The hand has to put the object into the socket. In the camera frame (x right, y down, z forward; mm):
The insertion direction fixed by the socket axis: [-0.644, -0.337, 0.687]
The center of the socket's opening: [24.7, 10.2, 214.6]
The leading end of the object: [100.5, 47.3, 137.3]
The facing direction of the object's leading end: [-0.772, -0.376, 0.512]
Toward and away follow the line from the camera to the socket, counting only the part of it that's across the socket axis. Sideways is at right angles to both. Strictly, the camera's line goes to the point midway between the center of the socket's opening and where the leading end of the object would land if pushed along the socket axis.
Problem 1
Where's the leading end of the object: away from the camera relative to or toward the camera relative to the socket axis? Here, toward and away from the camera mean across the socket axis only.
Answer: Away
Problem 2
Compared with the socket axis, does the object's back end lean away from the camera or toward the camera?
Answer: Away
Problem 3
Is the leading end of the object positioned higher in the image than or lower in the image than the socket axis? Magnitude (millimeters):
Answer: Higher, 2 mm
